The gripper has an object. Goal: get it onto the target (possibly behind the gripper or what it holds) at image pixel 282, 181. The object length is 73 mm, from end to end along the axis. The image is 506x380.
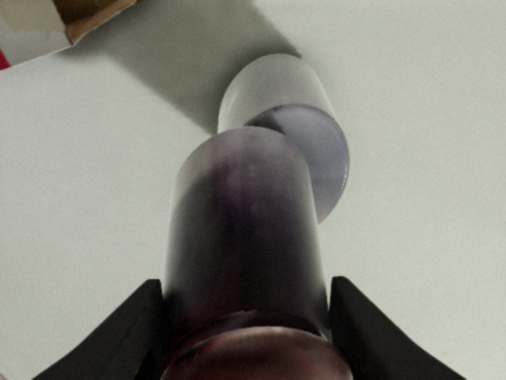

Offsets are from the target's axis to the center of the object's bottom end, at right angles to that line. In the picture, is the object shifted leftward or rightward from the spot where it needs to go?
It's shifted leftward.
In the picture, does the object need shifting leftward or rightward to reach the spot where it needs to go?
It needs shifting rightward.
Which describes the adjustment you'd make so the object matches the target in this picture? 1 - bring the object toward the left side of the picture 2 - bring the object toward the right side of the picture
2
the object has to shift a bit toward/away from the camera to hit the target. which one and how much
toward, 1.7 mm
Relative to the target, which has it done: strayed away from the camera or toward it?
away
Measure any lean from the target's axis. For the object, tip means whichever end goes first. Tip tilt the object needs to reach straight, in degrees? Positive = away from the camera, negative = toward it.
+5°
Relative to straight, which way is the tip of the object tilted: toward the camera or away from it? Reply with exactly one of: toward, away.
toward
